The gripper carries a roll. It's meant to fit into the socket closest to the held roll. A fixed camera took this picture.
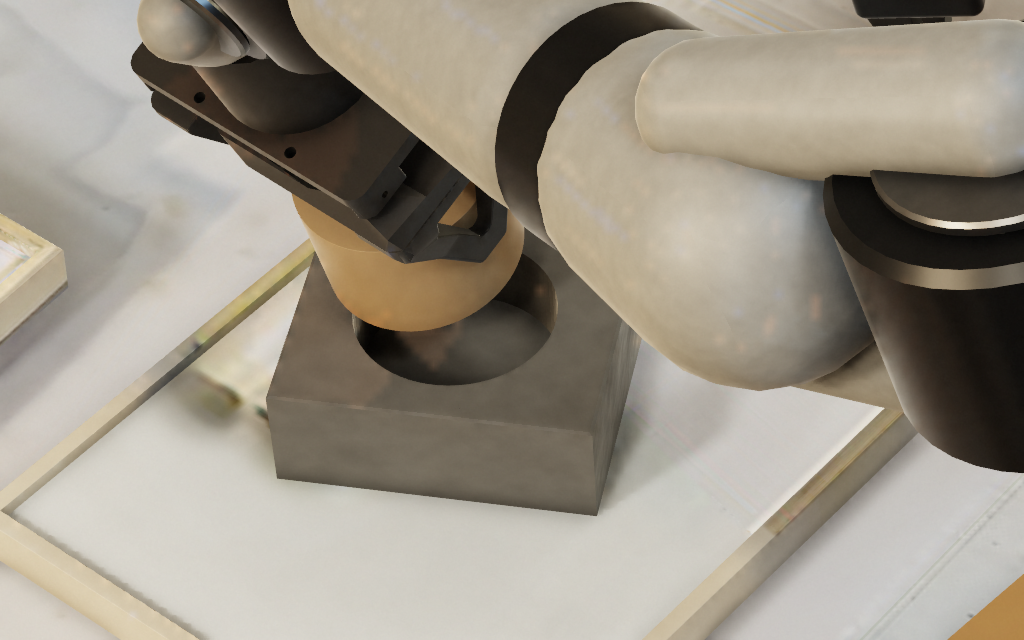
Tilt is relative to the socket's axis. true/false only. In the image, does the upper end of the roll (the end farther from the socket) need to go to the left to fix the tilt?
false

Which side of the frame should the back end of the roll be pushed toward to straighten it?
Right

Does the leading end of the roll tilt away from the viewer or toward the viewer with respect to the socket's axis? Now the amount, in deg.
away, 9 degrees

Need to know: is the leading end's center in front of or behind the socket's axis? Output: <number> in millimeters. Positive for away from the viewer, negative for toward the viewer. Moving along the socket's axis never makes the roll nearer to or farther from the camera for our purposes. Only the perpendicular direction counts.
17.7

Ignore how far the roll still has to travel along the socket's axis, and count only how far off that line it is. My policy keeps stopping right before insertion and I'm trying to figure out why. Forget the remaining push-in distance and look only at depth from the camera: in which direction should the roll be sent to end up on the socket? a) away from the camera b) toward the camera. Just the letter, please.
b
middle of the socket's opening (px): (454, 310)
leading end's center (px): (425, 248)
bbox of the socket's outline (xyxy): [352, 238, 557, 385]
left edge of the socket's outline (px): (352, 320)
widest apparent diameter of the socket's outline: 206 px
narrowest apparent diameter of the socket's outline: 146 px
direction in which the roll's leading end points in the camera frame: [0.22, 0.55, 0.81]
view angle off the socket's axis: 45 degrees
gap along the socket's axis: 13.2 mm
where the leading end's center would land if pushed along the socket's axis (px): (428, 275)
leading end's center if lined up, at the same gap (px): (452, 282)
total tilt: 14 degrees
